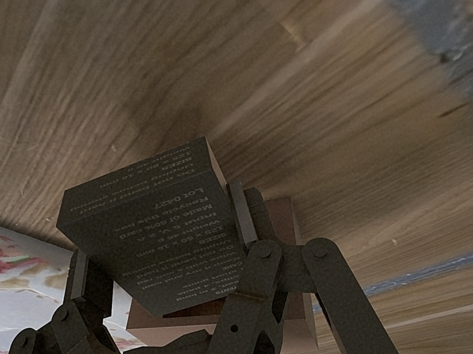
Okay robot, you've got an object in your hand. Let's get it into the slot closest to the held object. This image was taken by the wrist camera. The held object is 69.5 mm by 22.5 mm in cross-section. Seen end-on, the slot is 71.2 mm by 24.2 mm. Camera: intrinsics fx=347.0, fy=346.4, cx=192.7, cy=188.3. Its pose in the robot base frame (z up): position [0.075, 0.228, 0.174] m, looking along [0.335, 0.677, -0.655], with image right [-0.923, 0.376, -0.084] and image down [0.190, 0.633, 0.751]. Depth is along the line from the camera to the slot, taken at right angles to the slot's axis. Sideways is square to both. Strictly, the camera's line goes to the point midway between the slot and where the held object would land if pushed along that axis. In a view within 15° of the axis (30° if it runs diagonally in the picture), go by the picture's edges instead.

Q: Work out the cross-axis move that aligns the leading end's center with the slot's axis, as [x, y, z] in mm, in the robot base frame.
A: [1.4, 0.0, -1.5]
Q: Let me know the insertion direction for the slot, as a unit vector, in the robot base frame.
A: [0.00, 1.00, 0.00]
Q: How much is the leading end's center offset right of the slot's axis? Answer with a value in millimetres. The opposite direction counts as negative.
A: 0
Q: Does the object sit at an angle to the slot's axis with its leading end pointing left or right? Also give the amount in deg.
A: left, 1.2°
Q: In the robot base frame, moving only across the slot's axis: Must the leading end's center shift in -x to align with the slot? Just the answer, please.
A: no
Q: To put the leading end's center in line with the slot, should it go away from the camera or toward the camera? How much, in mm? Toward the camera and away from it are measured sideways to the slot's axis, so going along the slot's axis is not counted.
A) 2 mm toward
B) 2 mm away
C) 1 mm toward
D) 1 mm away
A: B
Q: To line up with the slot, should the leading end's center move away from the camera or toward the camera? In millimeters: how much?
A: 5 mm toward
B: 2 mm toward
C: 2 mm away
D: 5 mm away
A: C
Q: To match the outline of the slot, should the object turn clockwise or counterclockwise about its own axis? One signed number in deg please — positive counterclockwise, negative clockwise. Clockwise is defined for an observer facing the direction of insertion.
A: -12.4
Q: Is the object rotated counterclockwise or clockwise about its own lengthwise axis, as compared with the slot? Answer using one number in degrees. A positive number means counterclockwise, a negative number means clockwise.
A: +12.4
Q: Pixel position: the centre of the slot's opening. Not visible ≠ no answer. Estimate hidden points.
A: [215, 295]
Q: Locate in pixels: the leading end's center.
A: [206, 284]
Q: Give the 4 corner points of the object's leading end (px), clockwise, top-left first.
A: [153, 284], [258, 251], [267, 284], [153, 318]
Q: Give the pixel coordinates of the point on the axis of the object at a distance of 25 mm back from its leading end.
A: [190, 262]
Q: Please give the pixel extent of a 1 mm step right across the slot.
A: 1.6
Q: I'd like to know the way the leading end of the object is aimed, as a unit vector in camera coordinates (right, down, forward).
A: [0.37, 0.65, 0.66]
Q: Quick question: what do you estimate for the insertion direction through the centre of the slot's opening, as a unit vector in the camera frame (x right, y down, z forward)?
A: [0.38, 0.63, 0.68]
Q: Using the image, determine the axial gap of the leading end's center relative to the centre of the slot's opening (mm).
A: 19 mm
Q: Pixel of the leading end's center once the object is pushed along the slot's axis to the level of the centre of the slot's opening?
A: [217, 298]
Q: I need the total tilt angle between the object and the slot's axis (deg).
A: 1.6°
